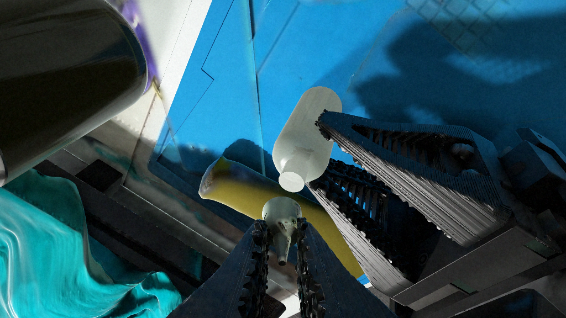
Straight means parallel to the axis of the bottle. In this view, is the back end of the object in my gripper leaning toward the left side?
No
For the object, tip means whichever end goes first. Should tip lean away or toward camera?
toward
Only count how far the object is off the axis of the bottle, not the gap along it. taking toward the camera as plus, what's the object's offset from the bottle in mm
-3 mm
